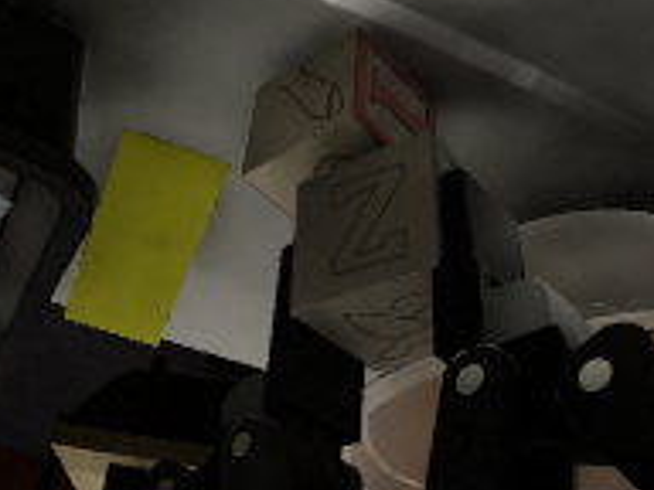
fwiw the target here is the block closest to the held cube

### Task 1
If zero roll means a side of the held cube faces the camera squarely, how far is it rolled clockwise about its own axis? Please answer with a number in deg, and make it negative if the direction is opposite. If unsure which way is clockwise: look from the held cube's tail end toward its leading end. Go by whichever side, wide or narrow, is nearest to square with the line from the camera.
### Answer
-29
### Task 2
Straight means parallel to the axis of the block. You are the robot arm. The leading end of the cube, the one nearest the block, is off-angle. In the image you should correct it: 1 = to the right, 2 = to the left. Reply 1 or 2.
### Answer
1
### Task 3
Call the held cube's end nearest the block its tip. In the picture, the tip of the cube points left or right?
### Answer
left
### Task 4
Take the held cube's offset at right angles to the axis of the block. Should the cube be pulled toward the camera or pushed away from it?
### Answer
pushed
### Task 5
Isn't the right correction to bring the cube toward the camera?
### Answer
No
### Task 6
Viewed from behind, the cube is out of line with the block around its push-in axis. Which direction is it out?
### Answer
Clockwise
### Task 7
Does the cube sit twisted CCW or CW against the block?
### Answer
It sits twisted 5° CW.
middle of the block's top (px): (340, 188)
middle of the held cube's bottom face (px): (400, 196)
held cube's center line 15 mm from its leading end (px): (402, 258)
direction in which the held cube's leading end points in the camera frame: [0.06, -0.77, 0.64]
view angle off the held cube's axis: 52 deg
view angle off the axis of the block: 48 deg
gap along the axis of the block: 4.3 mm
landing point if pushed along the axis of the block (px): (400, 180)
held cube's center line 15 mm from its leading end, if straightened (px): (400, 255)
